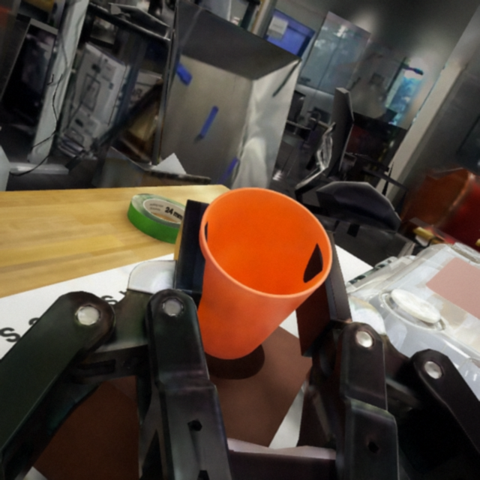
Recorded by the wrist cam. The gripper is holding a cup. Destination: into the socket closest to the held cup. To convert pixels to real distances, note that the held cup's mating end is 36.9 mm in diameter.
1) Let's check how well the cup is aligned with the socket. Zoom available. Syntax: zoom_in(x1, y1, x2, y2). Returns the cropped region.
zoom_in(80, 140, 370, 430)
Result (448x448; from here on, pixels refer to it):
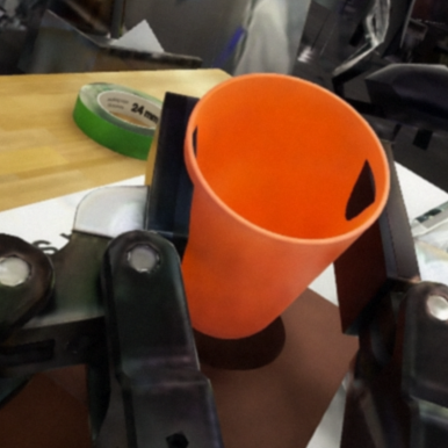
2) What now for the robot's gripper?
Tilt the cup's top 26 deg away from the viewer, pivoting on its bottom. Then guide it straight in.
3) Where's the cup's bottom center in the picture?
[224, 282]
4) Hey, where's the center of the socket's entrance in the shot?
[209, 307]
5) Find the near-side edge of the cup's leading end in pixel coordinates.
[198, 334]
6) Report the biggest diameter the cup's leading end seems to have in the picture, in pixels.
122 px
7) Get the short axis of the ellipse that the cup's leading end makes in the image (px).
108 px
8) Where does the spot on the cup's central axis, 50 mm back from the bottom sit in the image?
[288, 157]
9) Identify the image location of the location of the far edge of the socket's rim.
[228, 268]
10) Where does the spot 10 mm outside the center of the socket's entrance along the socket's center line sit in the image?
[224, 276]
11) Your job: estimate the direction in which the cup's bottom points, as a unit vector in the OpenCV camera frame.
[-0.27, 0.61, 0.74]
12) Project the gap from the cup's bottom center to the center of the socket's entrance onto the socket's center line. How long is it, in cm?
0.89 cm
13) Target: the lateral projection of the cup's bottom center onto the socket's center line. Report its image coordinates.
[222, 280]
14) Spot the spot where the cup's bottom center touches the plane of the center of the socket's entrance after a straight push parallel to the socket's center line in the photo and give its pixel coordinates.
[210, 310]
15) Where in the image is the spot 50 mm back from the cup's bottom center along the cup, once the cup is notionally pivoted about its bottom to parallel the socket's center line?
[311, 104]
